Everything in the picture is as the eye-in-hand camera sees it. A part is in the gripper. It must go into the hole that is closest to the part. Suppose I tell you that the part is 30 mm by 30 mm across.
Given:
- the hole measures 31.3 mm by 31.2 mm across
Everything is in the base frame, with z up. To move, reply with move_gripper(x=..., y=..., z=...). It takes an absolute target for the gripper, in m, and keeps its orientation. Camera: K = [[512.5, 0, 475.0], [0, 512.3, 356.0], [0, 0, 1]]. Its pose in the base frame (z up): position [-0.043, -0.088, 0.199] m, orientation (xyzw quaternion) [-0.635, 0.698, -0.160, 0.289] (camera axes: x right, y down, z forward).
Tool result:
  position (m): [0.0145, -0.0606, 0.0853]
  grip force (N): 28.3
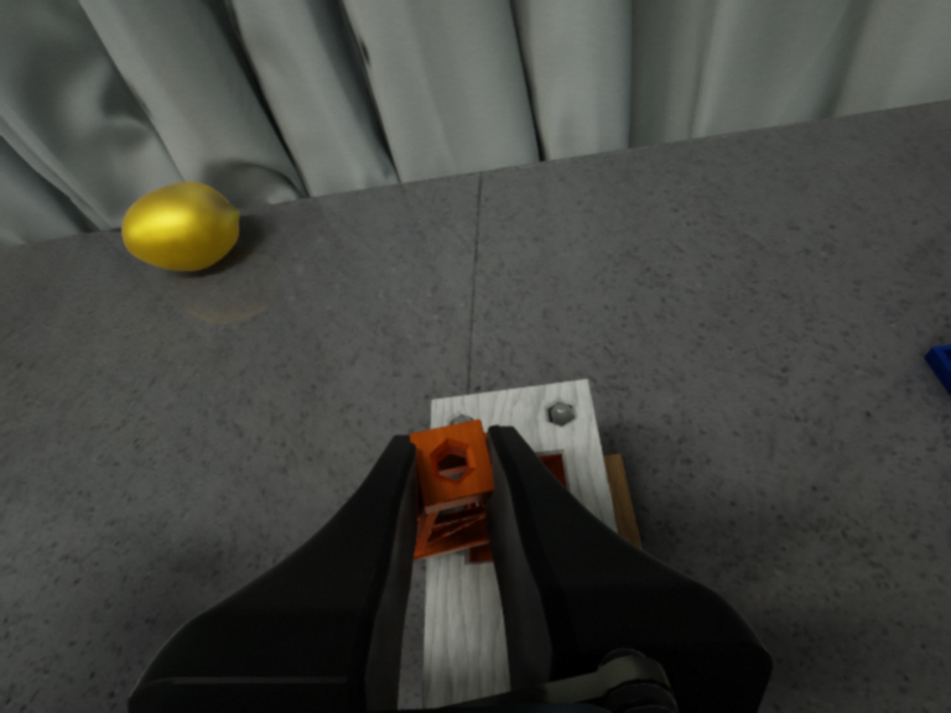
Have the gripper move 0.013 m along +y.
move_gripper(x=0.0145, y=-0.0476, z=0.0853)
